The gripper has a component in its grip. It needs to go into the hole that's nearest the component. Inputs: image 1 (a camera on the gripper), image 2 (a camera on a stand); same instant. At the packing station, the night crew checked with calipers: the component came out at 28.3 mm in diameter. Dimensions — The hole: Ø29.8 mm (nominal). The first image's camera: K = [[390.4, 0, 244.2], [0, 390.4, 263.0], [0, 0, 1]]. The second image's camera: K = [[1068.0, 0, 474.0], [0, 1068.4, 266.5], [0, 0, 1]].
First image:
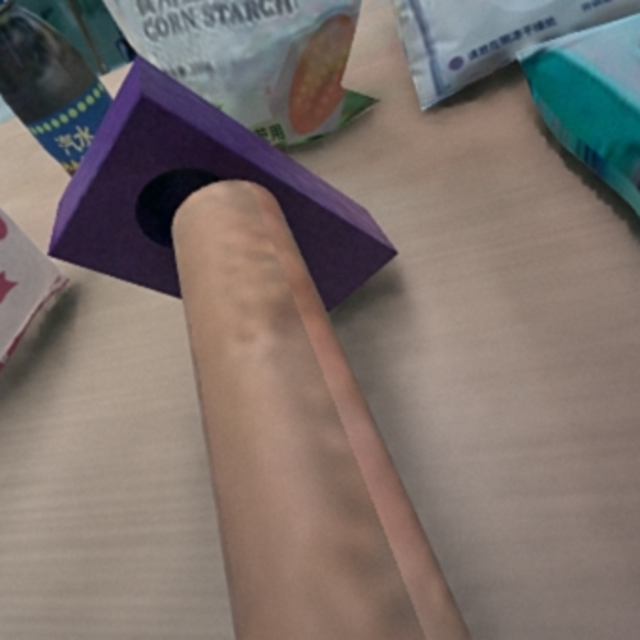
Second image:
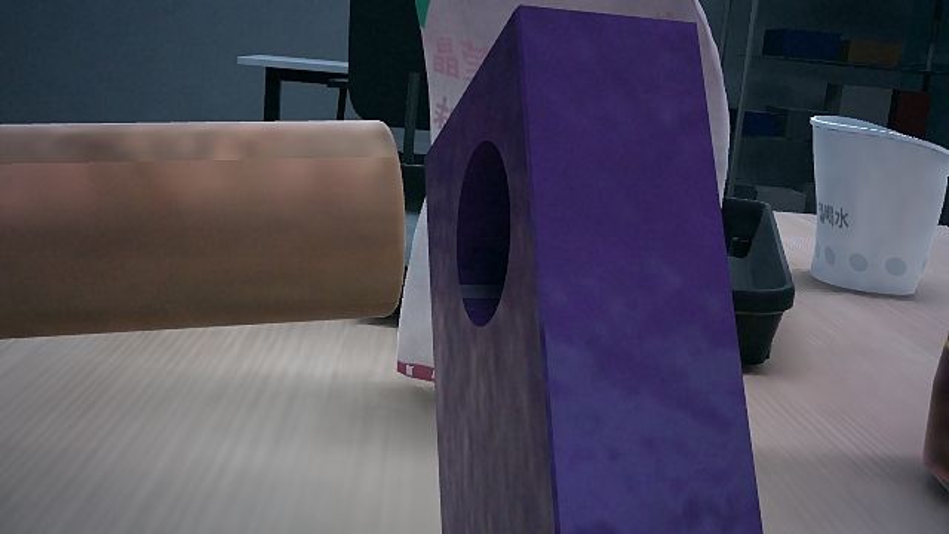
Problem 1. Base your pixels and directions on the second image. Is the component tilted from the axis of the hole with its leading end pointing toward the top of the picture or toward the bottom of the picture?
up

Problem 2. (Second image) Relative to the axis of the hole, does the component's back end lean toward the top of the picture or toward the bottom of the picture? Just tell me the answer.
down

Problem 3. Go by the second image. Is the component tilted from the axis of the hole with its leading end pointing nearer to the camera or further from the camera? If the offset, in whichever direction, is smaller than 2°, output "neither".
neither

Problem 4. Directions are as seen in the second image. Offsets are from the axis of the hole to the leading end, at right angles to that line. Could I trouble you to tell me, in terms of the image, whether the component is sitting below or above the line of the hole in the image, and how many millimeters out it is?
Above, 2 mm

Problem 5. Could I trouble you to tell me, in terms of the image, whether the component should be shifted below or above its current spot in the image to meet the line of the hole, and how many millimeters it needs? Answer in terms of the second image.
Below, 2 mm

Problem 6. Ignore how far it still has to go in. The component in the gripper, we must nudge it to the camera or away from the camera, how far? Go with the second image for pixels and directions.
Away from the camera, 12 mm.

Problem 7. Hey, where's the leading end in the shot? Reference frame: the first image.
(226, 223)

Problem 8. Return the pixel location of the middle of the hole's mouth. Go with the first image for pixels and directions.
(186, 212)

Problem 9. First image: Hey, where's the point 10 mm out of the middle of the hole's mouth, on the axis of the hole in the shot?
(190, 232)

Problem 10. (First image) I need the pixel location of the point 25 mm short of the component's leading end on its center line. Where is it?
(249, 299)

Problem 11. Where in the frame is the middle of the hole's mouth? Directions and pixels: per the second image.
(481, 233)

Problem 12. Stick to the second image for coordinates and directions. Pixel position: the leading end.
(388, 218)

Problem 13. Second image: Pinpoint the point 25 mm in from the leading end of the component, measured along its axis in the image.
(211, 224)

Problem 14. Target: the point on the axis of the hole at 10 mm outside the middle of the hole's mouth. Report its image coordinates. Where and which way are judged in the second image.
(420, 231)

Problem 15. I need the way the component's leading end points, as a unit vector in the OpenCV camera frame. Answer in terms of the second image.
[0.97, -0.05, 0.25]

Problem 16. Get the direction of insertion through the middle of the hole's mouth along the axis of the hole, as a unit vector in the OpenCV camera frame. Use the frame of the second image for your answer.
[0.96, 0.03, 0.28]

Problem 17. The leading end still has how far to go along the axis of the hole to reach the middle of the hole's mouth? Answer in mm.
18 mm

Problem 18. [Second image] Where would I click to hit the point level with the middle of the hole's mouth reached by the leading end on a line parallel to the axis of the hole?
(504, 223)

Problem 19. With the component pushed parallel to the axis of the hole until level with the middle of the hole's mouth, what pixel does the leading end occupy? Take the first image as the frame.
(215, 186)

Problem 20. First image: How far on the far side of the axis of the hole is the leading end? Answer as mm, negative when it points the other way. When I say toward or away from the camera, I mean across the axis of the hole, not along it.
-7

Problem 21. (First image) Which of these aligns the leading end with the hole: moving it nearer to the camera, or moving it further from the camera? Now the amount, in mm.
further, 7 mm

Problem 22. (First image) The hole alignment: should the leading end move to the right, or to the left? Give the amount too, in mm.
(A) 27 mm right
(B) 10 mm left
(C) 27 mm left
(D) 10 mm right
B
